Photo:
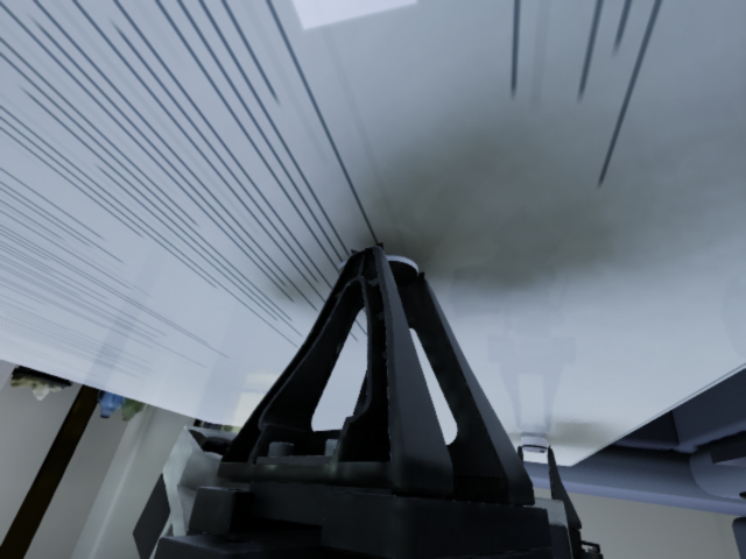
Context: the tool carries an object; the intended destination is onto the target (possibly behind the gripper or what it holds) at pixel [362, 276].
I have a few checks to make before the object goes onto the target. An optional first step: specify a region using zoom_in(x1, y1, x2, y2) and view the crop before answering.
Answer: zoom_in(290, 190, 520, 420)
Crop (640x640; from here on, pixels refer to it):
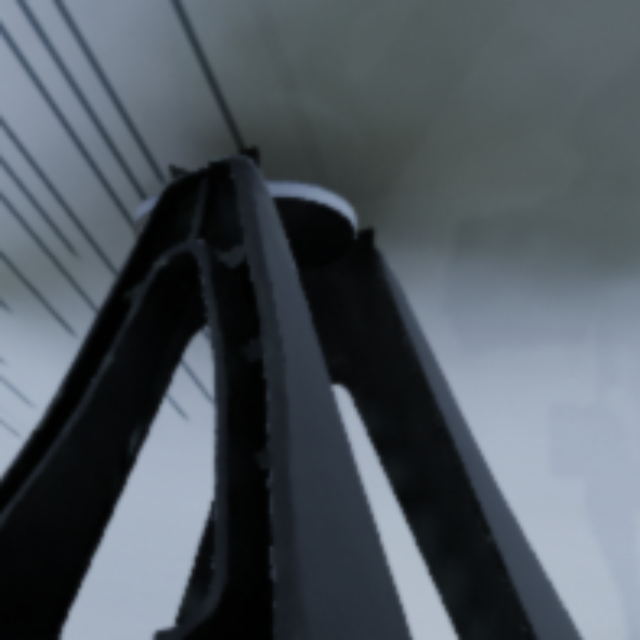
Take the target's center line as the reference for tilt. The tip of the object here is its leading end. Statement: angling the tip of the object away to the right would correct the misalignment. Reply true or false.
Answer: true
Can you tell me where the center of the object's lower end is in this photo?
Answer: (280, 216)
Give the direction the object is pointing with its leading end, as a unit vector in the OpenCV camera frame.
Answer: [0.03, -0.87, 0.49]
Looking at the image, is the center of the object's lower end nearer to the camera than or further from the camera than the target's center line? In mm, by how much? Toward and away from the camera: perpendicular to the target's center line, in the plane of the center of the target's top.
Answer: 11.6 mm nearer
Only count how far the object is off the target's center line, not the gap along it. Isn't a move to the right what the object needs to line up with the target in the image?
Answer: No
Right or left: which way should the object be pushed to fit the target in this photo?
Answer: It should be pushed to the left.
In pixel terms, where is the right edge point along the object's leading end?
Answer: (354, 221)
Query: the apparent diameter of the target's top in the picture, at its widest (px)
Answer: 142
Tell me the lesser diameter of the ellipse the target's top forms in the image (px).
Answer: 68
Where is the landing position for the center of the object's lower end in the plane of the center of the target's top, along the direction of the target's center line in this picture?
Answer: (280, 210)
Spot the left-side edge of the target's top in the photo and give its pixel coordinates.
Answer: (131, 230)
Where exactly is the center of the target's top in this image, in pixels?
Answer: (201, 241)
